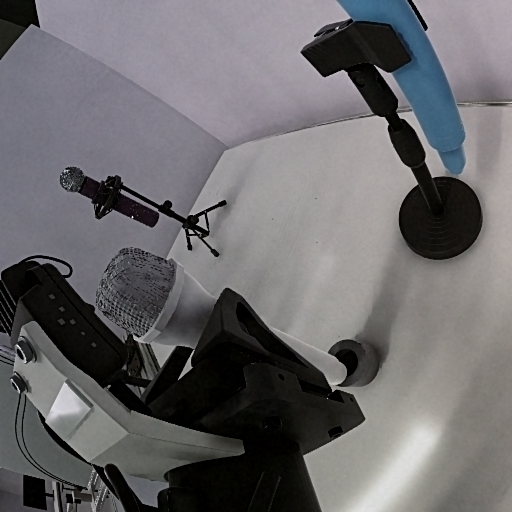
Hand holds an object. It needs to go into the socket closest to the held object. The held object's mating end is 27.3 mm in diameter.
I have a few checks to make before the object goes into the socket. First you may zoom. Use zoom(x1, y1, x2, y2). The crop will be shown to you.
zoom(280, 310, 380, 410)
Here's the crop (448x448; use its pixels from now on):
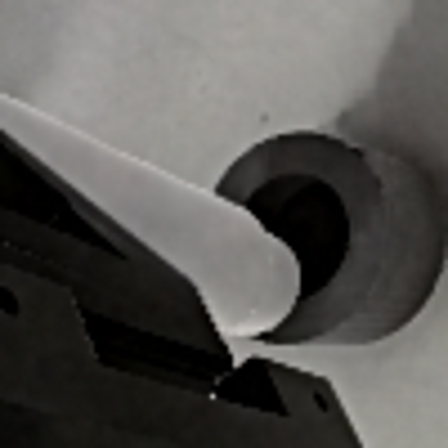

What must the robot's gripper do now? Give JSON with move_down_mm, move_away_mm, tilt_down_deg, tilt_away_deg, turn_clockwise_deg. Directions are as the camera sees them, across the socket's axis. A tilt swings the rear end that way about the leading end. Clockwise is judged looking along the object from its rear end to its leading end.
{"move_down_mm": -12.6, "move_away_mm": -4.0, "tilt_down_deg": 5, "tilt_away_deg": 0, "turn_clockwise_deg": 0}
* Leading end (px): [256, 285]
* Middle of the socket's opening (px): [289, 237]
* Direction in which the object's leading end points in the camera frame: [0.69, 0.48, 0.54]
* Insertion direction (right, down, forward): [0.72, 0.40, 0.57]
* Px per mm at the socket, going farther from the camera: 3.6
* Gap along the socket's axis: 4.3 mm
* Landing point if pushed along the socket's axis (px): [265, 286]
